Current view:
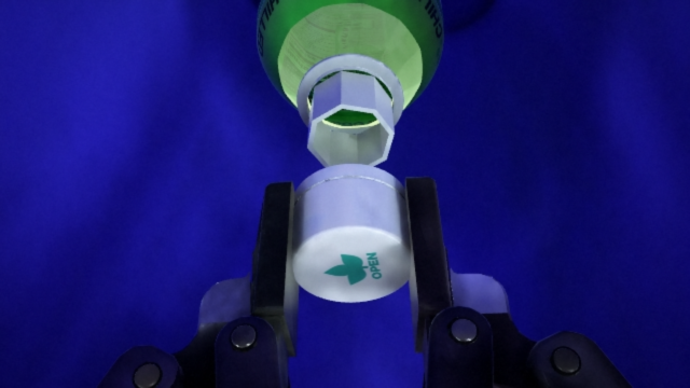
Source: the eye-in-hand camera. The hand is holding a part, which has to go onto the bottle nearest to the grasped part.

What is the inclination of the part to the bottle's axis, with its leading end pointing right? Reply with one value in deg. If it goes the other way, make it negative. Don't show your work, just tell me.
-1

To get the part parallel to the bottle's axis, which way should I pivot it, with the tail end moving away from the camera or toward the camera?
toward

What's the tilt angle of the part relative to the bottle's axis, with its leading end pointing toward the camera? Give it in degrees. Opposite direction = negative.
5

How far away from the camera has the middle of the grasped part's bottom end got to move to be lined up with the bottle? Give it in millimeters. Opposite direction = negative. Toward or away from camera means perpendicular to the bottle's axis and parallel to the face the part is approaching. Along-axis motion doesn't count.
-4.4

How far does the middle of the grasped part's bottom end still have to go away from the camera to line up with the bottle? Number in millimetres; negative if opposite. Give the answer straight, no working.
-4.4
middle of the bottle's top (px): [350, 140]
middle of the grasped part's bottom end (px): [350, 204]
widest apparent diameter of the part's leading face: 115 px
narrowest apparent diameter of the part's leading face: 78 px
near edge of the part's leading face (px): [350, 162]
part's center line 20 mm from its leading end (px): [352, 266]
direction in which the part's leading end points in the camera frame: [-0.02, -0.73, 0.69]
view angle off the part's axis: 48°
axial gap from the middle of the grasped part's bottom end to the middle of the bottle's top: 21.2 mm
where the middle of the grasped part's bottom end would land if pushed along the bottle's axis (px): [350, 152]
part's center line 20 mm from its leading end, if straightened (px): [351, 262]
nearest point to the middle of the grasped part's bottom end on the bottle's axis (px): [350, 191]
